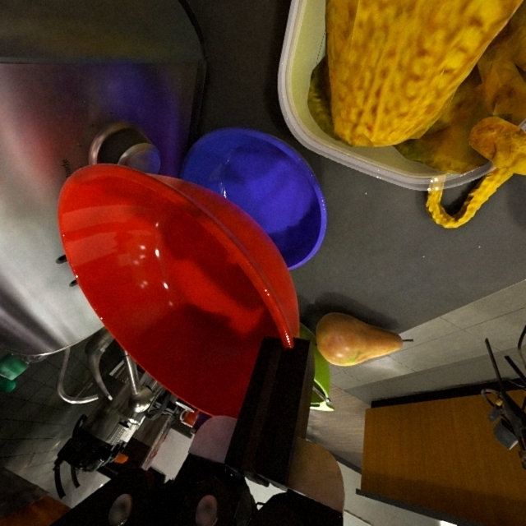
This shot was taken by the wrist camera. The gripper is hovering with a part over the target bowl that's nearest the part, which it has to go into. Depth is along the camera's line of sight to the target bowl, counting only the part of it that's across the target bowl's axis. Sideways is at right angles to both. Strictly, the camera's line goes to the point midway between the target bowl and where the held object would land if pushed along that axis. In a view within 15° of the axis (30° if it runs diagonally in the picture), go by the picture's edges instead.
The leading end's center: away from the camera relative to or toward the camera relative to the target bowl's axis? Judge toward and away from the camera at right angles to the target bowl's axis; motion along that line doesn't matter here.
toward

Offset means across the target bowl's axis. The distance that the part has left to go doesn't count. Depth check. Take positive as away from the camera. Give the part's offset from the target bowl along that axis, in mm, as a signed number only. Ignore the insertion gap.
-16.1

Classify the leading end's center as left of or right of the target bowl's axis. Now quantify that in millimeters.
right, 9.2 mm

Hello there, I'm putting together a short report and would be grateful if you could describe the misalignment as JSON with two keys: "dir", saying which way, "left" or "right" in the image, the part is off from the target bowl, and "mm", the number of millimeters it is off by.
{"dir": "right", "mm": 9.2}

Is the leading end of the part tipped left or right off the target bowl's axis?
right

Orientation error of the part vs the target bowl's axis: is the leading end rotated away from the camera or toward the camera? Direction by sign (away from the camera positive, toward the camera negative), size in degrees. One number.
+7
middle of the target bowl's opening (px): (247, 215)
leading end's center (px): (218, 274)
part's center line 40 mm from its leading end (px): (169, 313)
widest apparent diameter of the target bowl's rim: 153 px
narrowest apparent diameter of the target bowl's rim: 116 px
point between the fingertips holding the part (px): (291, 349)
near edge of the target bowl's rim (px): (290, 156)
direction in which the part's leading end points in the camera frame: [0.46, -0.45, 0.76]
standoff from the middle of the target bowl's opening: 80.5 mm
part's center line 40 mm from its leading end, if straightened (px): (180, 327)
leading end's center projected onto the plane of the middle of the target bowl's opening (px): (264, 210)
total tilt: 14°
